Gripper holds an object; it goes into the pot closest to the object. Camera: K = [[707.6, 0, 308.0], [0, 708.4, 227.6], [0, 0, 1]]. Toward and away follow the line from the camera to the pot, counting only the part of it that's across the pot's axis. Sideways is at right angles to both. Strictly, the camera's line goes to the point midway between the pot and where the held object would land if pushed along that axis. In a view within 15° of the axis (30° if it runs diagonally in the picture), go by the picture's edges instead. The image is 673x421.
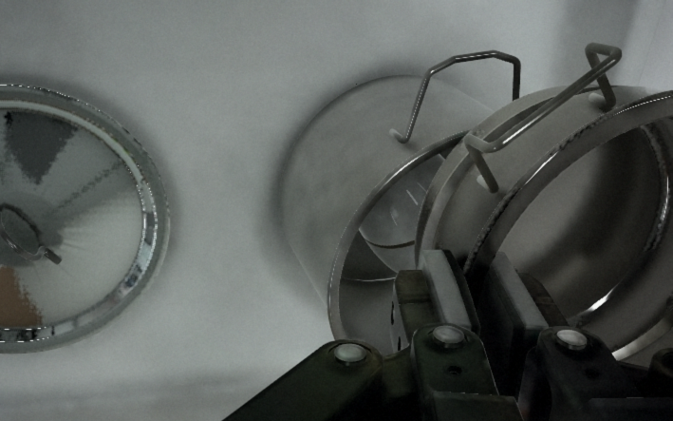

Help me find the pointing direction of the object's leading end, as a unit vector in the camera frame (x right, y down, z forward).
[-0.23, -0.42, 0.88]

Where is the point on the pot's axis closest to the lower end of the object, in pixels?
(490, 290)

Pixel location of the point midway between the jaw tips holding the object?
(455, 284)

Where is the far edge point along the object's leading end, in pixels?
(615, 290)

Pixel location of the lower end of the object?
(543, 221)

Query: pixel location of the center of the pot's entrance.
(474, 274)

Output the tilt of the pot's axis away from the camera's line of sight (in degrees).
44°

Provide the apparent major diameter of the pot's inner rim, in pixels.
291 px

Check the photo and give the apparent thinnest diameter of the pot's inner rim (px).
213 px

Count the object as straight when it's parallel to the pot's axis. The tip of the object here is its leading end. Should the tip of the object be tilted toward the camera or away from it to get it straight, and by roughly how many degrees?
Toward the camera, 5°

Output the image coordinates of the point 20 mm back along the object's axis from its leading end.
(583, 252)

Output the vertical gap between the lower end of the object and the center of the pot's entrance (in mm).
10 mm

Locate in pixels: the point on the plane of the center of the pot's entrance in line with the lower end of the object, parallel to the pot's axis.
(525, 207)
